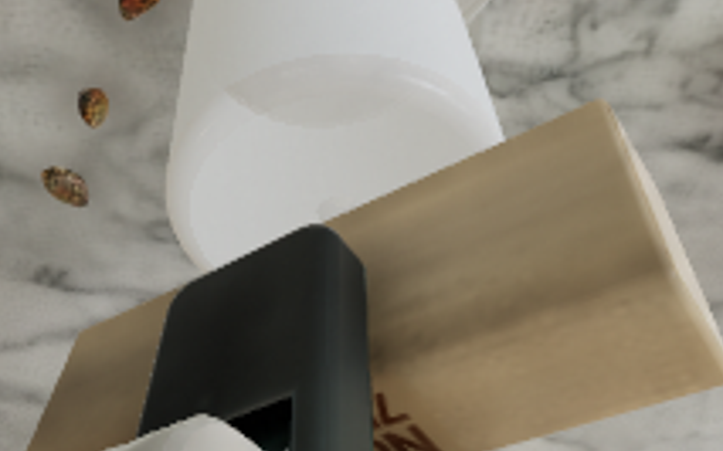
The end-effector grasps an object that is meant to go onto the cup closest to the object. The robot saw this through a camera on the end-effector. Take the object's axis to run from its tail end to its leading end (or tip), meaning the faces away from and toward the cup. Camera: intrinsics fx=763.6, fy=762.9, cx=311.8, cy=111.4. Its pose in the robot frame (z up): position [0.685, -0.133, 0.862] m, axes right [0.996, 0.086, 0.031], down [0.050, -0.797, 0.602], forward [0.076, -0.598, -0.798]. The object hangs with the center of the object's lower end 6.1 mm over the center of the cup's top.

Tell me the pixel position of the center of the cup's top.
(339, 215)
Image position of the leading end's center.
(332, 268)
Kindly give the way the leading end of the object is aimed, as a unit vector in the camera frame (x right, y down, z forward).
[0.10, -0.55, 0.83]
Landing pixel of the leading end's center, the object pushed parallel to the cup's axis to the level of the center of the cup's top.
(330, 232)
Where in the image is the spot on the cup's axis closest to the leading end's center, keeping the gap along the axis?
(342, 251)
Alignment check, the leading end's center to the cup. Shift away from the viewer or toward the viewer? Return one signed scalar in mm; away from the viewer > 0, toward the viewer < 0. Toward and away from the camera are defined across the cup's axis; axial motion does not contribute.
-2.9
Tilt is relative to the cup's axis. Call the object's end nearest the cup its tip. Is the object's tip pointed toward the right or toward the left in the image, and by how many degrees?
Toward the right, 7°
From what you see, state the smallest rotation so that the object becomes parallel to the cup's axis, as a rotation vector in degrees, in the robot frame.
[3, 8, 0]
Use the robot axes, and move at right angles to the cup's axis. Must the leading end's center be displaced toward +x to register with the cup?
yes
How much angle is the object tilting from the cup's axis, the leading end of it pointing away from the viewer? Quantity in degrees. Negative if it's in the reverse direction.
4
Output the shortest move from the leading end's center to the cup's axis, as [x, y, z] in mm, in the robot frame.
[0.8, 3.0, 0.0]
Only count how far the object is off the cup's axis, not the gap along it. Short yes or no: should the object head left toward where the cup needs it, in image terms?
No
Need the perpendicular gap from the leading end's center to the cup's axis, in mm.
3.1 mm
